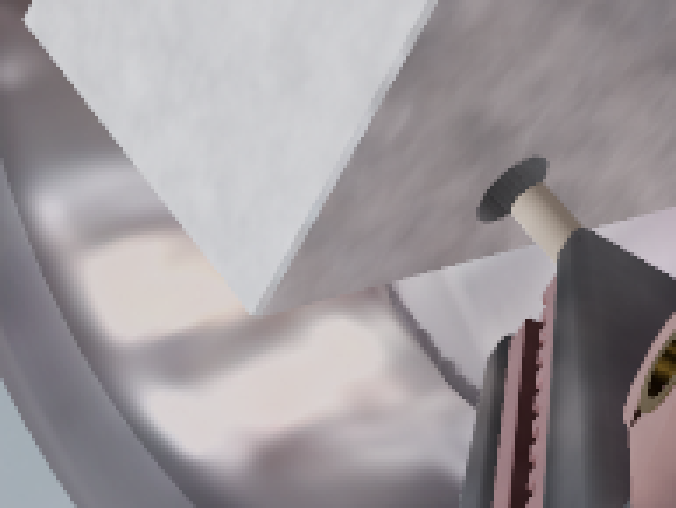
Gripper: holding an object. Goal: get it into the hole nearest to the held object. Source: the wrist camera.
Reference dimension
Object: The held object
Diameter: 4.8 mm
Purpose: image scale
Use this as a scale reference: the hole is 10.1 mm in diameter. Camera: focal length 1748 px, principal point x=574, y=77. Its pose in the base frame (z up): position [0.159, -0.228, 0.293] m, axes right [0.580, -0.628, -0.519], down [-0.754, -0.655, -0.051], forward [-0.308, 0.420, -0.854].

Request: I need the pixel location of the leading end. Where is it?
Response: x=528, y=199
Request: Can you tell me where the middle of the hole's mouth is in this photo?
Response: x=512, y=189
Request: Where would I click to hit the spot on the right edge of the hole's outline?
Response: x=546, y=159
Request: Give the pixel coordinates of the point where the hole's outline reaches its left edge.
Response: x=479, y=220
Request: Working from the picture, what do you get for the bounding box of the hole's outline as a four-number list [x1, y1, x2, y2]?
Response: [476, 156, 548, 222]
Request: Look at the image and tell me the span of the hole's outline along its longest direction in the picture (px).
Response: 91 px
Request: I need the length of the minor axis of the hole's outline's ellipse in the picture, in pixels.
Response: 36 px
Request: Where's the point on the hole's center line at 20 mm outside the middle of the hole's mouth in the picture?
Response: x=627, y=317
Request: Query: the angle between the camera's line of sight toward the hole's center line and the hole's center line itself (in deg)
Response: 66°
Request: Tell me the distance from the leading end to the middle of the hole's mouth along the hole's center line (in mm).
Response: 6.0 mm
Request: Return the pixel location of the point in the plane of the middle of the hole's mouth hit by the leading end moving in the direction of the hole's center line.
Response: x=494, y=161
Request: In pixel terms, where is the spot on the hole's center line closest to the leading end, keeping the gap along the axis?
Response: x=546, y=226
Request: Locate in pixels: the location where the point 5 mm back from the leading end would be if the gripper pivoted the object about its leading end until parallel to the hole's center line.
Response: x=558, y=232
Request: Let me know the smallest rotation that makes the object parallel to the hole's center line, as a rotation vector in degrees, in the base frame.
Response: [0, 0, 1]
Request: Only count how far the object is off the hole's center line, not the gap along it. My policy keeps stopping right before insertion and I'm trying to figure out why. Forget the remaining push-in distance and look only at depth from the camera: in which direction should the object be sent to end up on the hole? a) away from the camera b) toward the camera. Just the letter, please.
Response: a
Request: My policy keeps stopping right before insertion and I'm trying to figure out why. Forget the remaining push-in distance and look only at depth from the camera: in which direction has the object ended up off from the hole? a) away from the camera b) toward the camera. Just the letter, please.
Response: b
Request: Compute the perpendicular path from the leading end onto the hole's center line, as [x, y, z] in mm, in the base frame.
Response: [-4.1, 0.0, -7.9]
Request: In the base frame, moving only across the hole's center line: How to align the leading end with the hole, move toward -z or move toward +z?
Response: -z
